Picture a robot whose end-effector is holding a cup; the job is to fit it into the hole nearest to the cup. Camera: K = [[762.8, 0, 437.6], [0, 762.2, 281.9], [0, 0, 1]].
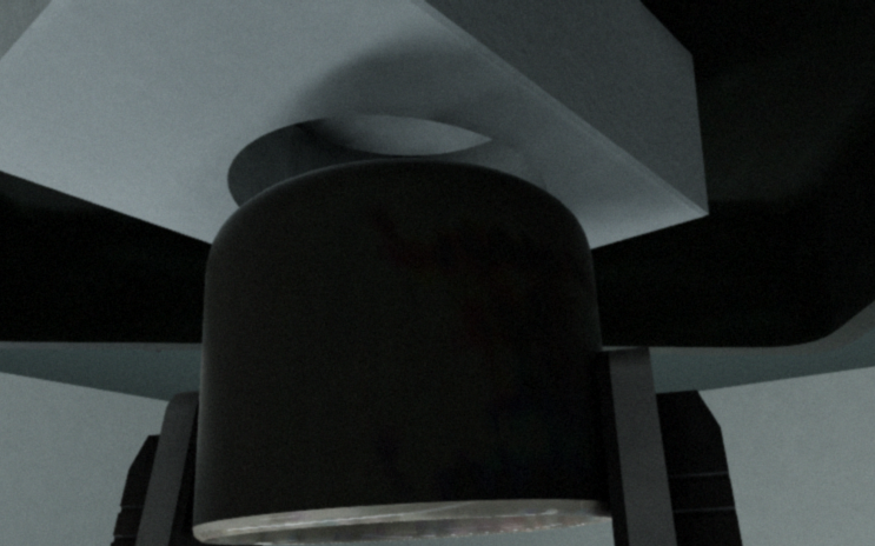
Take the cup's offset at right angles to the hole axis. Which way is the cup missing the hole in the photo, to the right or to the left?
It's missing it to the right.
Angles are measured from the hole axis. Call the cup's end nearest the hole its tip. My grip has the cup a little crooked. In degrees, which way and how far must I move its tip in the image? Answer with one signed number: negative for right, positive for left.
-4.7°
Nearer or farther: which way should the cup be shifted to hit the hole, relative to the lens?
Farther
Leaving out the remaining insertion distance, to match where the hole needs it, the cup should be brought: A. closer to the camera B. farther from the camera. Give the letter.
B
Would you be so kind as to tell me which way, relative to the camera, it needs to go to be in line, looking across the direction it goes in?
Away from the camera
